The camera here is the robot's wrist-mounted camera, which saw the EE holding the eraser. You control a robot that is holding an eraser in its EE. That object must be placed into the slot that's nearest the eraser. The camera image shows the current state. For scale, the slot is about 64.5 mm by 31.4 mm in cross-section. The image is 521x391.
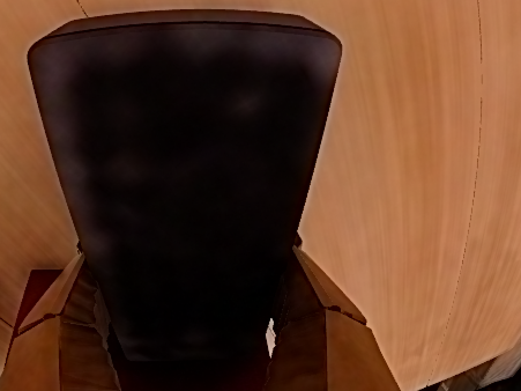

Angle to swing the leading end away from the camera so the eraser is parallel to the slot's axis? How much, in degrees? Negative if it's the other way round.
-1
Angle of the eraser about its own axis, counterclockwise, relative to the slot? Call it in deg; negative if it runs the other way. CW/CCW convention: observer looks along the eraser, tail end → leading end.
-1
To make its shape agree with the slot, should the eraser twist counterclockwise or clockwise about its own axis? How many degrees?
counterclockwise, 1 degree
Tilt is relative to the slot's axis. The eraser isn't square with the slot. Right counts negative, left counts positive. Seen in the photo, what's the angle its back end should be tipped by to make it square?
-4°
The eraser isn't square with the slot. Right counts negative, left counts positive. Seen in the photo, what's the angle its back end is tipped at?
4°
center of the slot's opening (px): [117, 340]
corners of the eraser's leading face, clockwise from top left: [133, 313], [249, 308], [256, 357], [129, 363]
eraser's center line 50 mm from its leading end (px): [188, 259]
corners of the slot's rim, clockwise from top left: [57, 313], [184, 312], [187, 369], [46, 368]
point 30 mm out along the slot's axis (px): [107, 299]
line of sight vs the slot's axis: 34 degrees
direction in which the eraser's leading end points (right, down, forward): [-0.04, 0.65, 0.76]
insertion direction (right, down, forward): [-0.10, 0.67, 0.73]
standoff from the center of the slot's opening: 4.3 mm
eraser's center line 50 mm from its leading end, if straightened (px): [197, 255]
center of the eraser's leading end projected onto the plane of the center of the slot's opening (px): [192, 340]
